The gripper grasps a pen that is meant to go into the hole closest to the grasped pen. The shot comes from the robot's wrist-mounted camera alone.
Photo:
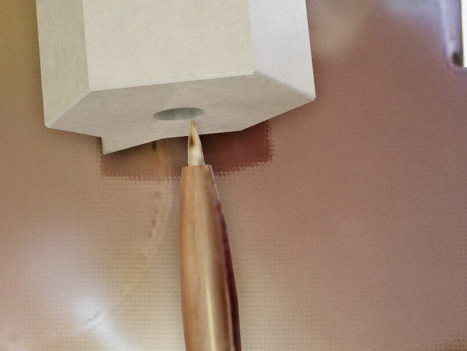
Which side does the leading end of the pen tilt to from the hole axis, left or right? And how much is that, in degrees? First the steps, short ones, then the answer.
Leading end at (192, 120)
30 mm back along its center line: (207, 283)
If it were straight, that would be at (207, 284)
The difference has a component of 0.6 px right
At about 5.49 px/mm, that's 0.6 / 5.49 = 0.1 mm
Its rear end leans asin(0.1 / 30) = 0° that way
=> 0°

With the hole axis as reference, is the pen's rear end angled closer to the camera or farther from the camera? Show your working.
If it were straight, the pen would be seen about 78° from end-on
It's seen about 82° from end-on
Its rear end leans 82 - 78 = 4° farther from the camera, so its leading end points closer to the camera
=> farther

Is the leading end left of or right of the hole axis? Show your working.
Leading end at (192, 120), hole at (178, 114)
Gap along the axis ≈ 2.9 mm
Pushed straight in, it lands at (190, 105)
Its miss has a component of 12.7 px right
Scale that way ≈ 5.28 px/mm
Offset = 12.7 / 5.28 = 2.4 mm
=> right

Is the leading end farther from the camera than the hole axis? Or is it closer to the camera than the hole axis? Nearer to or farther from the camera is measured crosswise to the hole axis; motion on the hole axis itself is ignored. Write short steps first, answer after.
Leading end at (192, 120), hole at (178, 114)
Gap along the axis ≈ 2.9 mm
Pushed straight in, it lands at (190, 105)
Its miss has a component of 7.7 px closer to the camera
Scale that way ≈ 1.23 px/mm
Offset = 7.7 / 1.23 = 6.3 mm
=> closer

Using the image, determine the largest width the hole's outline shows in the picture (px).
52 px

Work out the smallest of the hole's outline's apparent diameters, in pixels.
12 px

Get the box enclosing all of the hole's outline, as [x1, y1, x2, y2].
[152, 107, 204, 120]

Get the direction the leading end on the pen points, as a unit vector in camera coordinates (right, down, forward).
[-0.09, -1.00, 0.01]
